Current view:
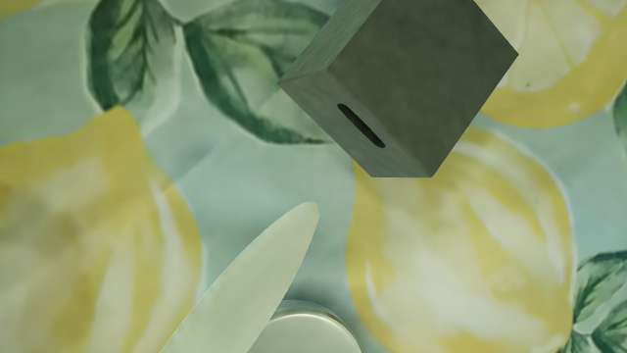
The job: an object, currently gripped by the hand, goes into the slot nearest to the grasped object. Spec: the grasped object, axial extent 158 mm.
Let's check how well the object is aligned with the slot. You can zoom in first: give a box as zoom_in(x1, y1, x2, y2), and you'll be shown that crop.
zoom_in(140, 3, 490, 353)
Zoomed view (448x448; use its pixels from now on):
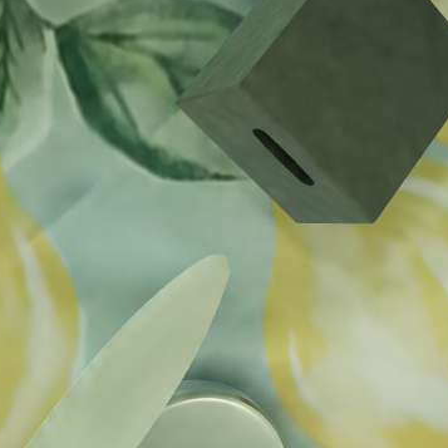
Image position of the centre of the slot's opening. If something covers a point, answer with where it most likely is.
(283, 157)
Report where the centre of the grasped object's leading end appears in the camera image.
(223, 257)
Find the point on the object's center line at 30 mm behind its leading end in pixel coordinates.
(103, 418)
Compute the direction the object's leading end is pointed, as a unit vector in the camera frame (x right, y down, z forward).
[0.53, -0.69, 0.48]
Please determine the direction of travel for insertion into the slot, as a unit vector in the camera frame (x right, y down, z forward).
[0.58, -0.76, 0.28]
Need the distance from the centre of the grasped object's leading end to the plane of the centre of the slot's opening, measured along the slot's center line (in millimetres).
19 mm
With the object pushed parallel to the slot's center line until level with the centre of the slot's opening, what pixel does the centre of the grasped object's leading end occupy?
(297, 159)
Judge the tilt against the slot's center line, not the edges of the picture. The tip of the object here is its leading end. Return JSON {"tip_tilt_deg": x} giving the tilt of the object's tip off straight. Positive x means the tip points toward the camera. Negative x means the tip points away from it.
{"tip_tilt_deg": -12}
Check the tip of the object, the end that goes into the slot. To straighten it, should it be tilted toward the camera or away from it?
Toward the camera
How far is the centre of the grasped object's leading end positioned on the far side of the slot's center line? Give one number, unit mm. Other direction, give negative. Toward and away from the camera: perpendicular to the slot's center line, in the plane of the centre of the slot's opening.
-3
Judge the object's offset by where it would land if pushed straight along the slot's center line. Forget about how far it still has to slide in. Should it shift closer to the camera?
No
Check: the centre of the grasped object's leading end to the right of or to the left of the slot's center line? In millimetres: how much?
Right, 2 mm
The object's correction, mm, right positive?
-2 mm
